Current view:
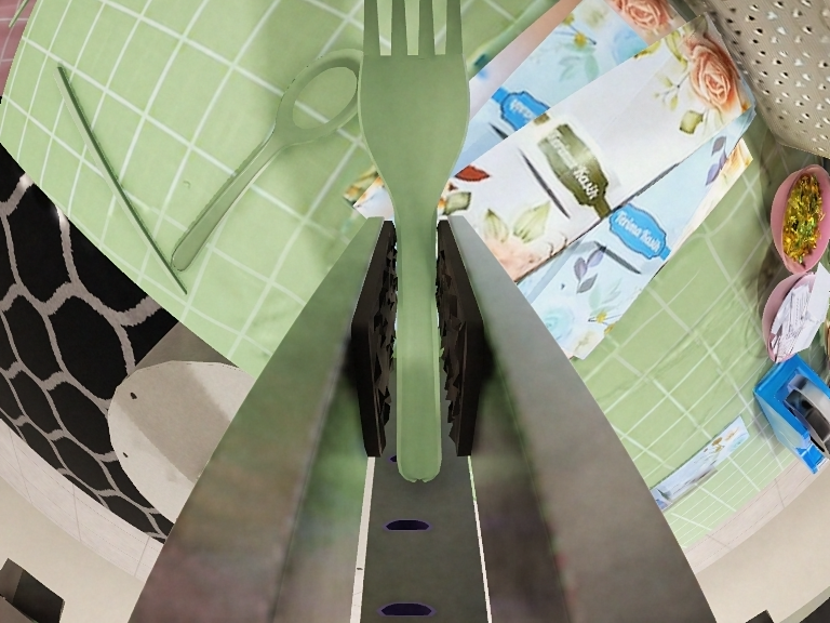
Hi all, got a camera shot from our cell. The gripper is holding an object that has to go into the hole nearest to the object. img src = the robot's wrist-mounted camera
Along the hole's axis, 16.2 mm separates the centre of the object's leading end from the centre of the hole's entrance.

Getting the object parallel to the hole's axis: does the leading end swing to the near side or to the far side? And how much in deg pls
1 degree to the near side
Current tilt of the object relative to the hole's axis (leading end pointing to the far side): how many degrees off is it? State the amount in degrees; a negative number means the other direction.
1
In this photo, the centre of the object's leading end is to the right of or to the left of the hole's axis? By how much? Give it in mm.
4.9 mm right
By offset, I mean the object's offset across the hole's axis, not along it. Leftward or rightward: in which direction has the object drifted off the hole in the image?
Rightward
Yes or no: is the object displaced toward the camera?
No
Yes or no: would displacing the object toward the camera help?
Yes
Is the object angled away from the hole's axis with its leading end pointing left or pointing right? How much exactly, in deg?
0 degrees
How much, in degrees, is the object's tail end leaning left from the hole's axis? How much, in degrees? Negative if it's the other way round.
0
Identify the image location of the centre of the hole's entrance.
x=407, y=525
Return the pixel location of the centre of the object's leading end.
x=419, y=480
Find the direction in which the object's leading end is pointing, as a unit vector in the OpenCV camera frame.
[0.01, 0.88, 0.47]
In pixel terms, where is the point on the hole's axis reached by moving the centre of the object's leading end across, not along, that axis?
x=406, y=502
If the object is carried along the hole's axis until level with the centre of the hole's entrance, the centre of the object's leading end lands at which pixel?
x=419, y=503
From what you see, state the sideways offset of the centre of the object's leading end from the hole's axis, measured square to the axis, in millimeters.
11.1
